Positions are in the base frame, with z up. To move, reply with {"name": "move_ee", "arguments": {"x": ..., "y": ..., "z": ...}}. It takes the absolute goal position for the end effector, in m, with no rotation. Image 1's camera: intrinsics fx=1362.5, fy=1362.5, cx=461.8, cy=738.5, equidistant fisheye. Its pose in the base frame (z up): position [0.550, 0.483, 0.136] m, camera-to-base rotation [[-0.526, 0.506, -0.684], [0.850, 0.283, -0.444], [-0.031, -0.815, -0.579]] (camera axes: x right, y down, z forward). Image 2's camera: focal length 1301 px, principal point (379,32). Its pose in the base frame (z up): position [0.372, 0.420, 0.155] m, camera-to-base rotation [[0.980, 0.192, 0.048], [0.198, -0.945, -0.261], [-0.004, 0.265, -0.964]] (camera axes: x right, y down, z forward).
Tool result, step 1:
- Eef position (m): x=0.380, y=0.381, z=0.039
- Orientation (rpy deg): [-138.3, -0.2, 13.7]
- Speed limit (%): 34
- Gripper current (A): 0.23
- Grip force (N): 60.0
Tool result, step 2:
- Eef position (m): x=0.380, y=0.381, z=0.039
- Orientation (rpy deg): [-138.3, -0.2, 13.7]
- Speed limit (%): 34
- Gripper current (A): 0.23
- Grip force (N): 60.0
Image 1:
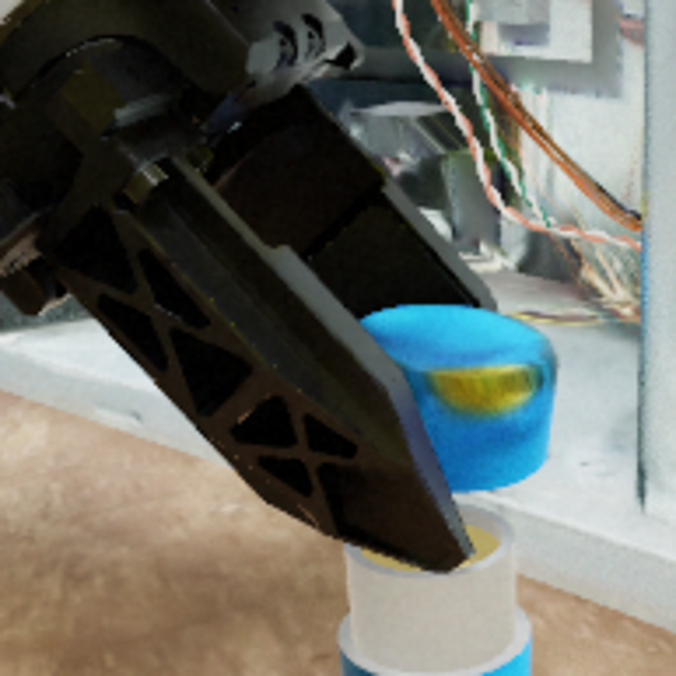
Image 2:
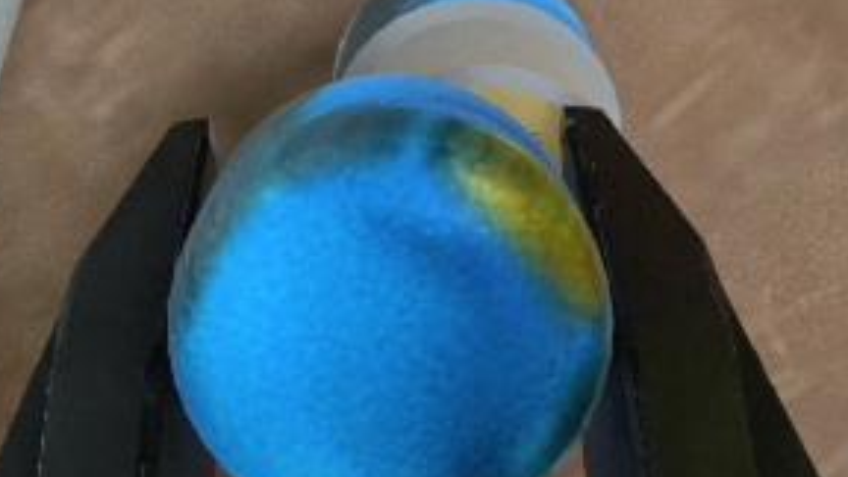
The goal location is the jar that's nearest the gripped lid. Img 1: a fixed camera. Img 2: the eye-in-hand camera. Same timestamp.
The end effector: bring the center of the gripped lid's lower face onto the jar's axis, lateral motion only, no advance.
{"name": "move_ee", "arguments": {"x": 0.389, "y": 0.384, "z": 0.039}}
